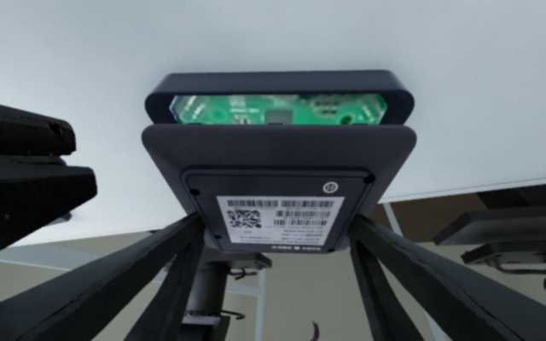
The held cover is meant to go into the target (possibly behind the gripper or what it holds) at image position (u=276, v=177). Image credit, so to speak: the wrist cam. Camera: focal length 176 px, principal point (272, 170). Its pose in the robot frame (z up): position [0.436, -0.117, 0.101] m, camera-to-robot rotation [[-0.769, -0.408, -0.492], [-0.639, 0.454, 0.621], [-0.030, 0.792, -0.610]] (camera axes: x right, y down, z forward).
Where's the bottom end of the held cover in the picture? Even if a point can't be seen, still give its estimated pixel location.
(276, 204)

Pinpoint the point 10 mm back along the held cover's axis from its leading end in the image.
(275, 220)

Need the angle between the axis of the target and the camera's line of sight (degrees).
55°

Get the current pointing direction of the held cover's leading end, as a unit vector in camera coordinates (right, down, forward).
[0.03, -0.69, 0.72]

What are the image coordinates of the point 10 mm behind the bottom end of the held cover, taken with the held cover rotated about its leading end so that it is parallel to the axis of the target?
(275, 221)

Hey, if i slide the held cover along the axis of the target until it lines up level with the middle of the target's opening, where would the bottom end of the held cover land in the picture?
(276, 181)

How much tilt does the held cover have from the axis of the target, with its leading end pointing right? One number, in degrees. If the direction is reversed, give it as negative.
0

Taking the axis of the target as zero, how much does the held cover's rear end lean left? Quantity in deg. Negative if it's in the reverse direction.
0

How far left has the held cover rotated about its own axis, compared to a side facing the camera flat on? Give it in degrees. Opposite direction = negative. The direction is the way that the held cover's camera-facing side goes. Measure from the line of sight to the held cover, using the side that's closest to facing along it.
+1

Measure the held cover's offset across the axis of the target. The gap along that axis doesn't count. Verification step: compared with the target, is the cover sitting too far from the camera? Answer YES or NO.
YES

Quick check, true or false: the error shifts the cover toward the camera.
False

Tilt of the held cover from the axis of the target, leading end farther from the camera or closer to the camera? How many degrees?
Farther, 9°

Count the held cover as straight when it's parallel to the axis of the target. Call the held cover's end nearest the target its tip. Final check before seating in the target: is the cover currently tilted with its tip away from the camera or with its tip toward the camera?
It is tilted with its tip 9° away from the camera.

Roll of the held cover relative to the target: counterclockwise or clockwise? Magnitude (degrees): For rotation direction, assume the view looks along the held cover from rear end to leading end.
Clockwise, 1°

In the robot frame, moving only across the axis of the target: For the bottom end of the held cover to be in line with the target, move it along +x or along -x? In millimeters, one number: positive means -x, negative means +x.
-3.3

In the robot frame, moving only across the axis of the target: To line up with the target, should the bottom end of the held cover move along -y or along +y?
-y

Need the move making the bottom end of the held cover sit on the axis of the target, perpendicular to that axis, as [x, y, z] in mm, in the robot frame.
[3.3, -4.1, 0.0]

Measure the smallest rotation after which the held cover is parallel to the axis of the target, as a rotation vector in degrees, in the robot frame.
[-7, -6, 0]

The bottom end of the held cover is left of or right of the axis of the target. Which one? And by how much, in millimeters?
Left, 0.1 mm
